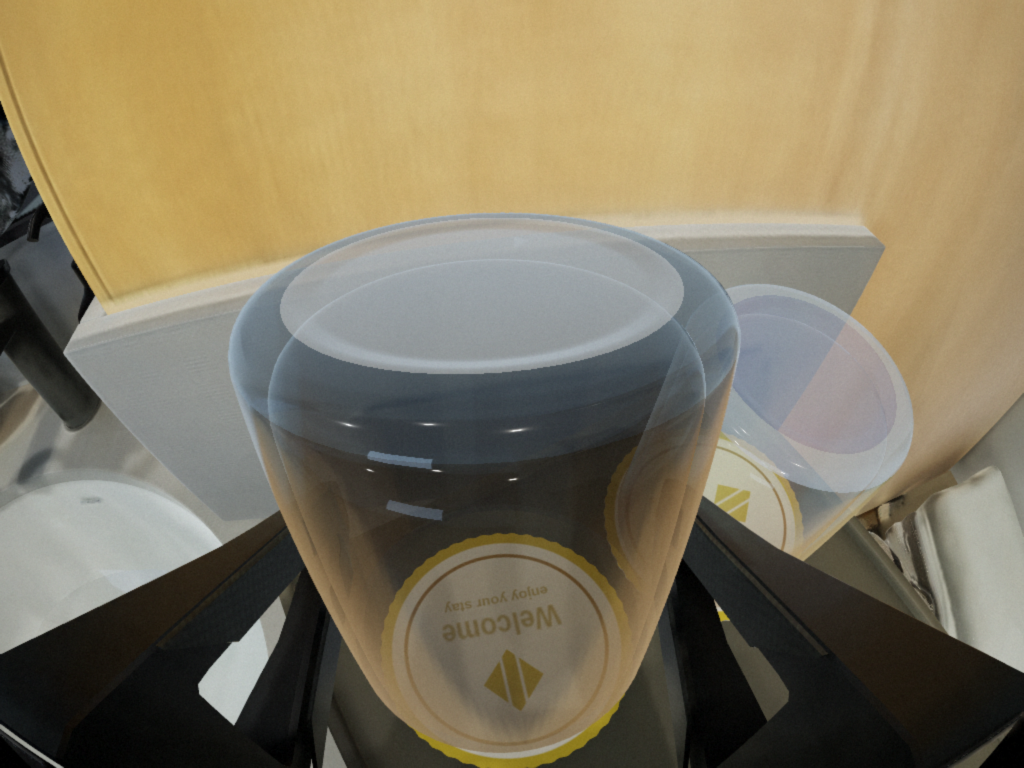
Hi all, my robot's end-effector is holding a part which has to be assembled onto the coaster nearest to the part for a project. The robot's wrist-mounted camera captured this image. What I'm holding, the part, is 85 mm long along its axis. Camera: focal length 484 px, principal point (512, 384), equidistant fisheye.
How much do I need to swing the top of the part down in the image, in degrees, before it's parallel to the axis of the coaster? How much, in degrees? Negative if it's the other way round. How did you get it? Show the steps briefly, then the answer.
Leading end at (500, 611)
50 mm back along its center line: (490, 466)
If it were straight, that would be at (488, 536)
The difference has a component of 75.8 px up in the image
At about 5.54 px/mm, that's 75.8 / 5.54 = 13.7 mm
Its top leans asin(13.7 / 50) = 16° that way, so its leading end points down in the image
So: 16
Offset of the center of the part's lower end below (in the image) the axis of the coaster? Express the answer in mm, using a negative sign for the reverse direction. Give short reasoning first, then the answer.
Leading end at (500, 611), coaster at (505, 647)
Gap along the axis ≈ 36.5 mm
Pushed straight on, it lands at (504, 637)
Its miss has a component of 9.7 px up in the image
Scale that way ≈ 3.03 px/mm
Offset = 9.7 / 3.03 = 3.2 mm
So: -3.2
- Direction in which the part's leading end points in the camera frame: [0.01, 0.83, 0.56]
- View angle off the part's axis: 29°
